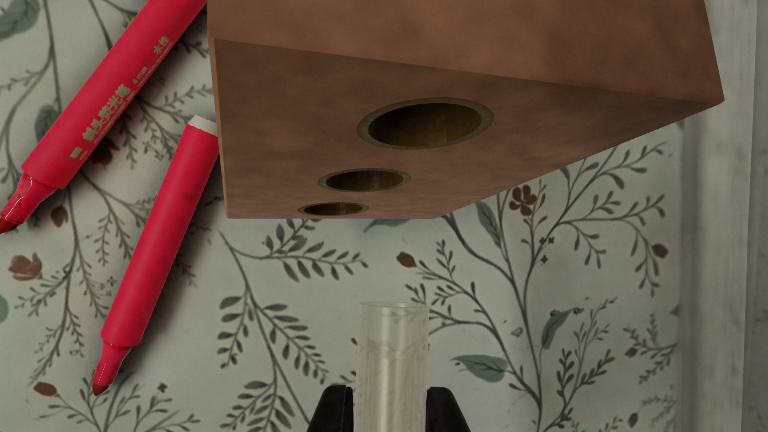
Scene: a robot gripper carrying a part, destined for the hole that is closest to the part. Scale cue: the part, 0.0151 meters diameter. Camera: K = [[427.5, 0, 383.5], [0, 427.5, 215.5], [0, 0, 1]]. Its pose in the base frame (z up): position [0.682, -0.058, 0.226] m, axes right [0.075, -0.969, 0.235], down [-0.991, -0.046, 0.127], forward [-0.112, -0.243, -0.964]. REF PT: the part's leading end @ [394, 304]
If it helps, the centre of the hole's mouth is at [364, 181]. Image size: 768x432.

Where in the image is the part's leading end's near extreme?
[395, 307]

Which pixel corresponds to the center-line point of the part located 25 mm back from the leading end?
[390, 425]

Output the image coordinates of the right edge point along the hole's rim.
[403, 179]

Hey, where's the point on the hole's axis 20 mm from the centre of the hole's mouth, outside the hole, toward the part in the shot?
[369, 267]

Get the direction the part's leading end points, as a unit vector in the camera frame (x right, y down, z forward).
[0.04, -0.99, 0.13]

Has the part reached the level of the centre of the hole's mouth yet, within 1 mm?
No

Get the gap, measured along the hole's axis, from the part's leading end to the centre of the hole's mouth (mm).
28 mm

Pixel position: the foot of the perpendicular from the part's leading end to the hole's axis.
[371, 305]

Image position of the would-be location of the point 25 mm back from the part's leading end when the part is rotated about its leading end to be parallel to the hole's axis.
[401, 427]

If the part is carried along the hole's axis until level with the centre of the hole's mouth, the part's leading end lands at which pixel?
[386, 177]

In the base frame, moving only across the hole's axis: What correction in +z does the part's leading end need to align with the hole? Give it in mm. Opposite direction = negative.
-4

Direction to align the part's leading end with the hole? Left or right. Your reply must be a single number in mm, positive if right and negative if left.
-5

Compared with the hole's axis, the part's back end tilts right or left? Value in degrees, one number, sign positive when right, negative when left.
-5

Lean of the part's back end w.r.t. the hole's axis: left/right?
Left

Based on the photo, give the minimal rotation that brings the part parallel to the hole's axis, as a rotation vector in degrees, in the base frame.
[1, 4, 4]

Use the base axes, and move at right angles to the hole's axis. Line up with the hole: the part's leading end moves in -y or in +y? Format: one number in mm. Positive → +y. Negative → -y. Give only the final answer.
4

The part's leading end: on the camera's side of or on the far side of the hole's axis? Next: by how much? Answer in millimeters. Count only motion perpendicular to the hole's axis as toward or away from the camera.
Camera's side, 3 mm

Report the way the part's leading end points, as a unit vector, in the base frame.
[0.97, -0.02, -0.24]

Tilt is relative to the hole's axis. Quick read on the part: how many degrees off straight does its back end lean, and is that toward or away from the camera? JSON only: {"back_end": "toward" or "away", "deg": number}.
{"back_end": "away", "deg": 3}

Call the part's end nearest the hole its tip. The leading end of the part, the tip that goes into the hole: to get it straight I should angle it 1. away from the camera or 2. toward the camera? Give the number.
1
